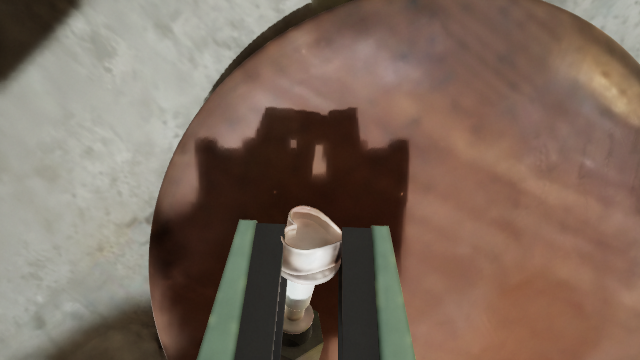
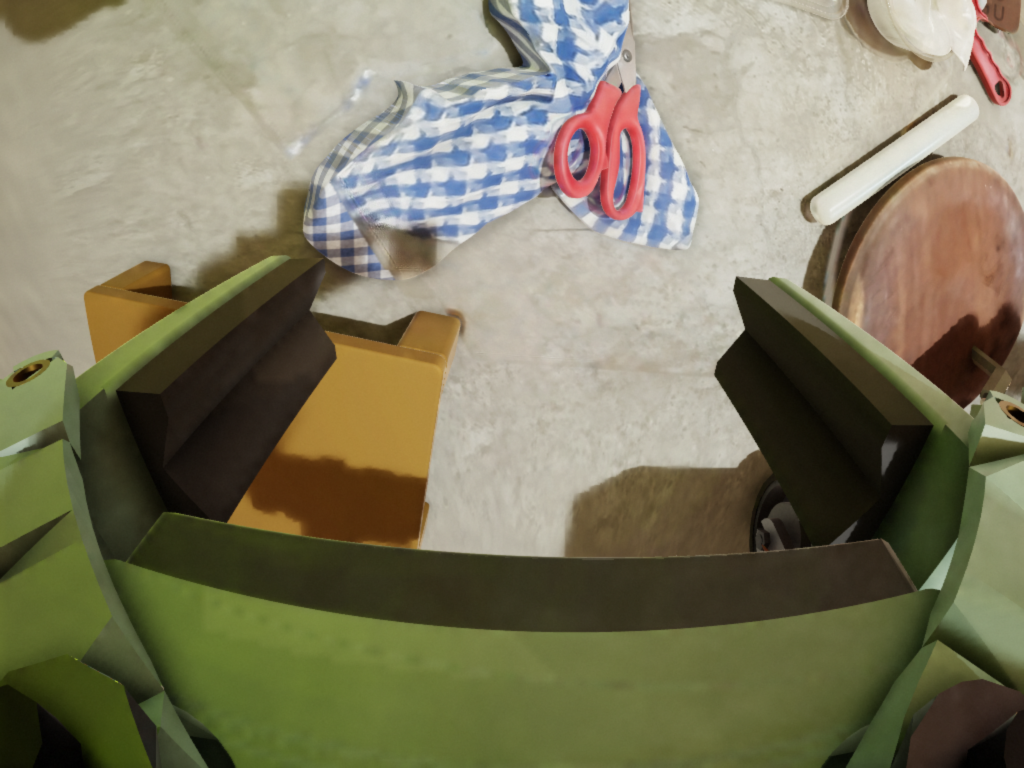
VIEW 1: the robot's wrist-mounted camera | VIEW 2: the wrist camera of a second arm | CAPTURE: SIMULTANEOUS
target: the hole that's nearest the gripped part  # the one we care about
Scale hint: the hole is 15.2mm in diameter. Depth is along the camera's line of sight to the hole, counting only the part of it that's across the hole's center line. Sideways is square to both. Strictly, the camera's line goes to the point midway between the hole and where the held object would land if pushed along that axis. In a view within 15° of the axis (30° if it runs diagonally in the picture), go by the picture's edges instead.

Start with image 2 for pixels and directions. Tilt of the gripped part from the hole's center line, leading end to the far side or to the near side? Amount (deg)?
Far side, 2.8 deg
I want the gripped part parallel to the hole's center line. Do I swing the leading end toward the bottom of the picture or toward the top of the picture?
Down
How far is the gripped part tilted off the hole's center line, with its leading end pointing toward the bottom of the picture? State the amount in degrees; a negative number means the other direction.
-6.8
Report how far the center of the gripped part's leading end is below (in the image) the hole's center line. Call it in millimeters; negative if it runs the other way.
-0.1
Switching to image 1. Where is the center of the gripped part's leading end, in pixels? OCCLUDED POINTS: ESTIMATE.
(292, 316)
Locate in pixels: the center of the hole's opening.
(290, 326)
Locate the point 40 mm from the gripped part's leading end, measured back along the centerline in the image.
(310, 234)
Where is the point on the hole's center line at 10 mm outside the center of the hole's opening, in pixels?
(294, 307)
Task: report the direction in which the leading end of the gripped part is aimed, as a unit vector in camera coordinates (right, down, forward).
[-0.16, 0.77, 0.62]
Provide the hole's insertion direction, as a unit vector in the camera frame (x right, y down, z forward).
[-0.17, 0.84, 0.51]
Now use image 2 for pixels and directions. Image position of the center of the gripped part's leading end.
(986, 402)
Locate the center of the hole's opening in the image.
(988, 399)
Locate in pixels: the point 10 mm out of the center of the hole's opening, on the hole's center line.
(984, 405)
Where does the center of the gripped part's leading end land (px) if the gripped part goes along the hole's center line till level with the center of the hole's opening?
(988, 398)
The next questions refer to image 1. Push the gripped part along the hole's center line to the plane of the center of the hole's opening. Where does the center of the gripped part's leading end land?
(290, 326)
